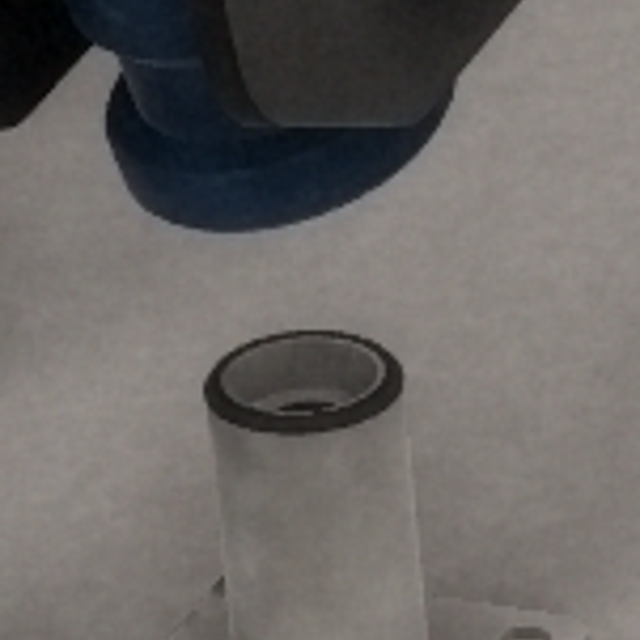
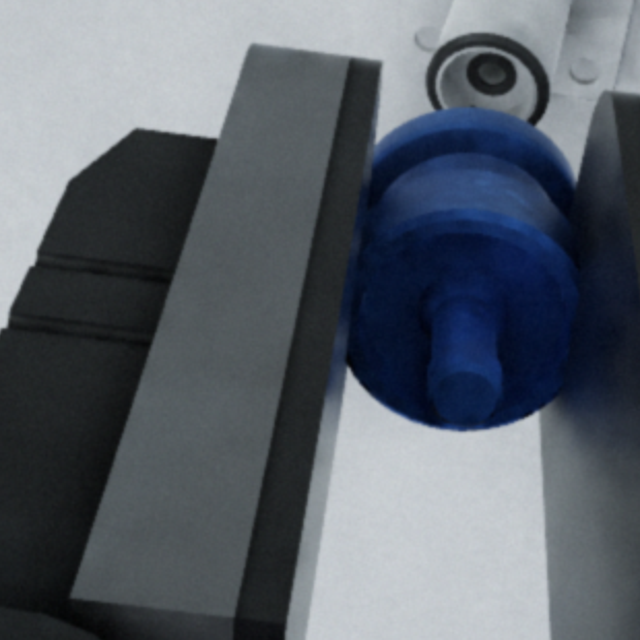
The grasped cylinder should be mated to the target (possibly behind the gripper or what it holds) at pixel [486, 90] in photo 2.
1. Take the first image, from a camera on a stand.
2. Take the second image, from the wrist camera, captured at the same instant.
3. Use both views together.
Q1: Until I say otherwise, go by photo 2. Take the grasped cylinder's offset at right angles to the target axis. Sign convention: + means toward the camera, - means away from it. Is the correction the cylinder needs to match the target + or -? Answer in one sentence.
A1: The correction is +.
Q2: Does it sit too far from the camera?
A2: Yes.
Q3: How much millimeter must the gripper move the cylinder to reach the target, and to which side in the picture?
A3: 1 mm to the left
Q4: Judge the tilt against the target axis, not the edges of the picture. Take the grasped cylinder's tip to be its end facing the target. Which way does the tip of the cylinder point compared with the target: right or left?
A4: Left
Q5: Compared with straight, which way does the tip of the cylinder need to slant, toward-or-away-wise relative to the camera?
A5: Toward the camera
